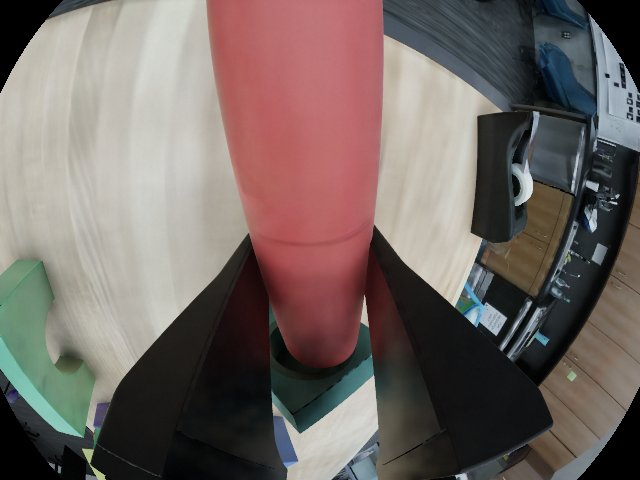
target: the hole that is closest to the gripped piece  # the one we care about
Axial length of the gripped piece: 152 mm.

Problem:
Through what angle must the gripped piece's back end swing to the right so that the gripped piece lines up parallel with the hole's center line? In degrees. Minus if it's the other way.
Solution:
+1

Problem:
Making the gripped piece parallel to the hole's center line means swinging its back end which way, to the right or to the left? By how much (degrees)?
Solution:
Right, 1 degree

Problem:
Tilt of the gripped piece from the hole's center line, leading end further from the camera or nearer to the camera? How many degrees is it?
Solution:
Further, 13 degrees

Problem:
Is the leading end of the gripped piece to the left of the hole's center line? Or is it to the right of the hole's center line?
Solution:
Right

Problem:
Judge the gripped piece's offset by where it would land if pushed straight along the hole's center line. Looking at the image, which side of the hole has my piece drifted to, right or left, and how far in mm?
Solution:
Right, 7.4 mm

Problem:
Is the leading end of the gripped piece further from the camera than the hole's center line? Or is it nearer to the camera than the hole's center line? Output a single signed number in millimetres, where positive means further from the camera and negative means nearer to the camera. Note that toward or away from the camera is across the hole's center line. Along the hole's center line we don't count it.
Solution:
-3.8
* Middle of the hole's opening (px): (307, 341)
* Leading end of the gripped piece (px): (320, 335)
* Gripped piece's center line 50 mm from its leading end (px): (314, 271)
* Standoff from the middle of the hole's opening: 8.6 mm
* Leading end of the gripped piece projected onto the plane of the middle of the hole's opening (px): (321, 345)
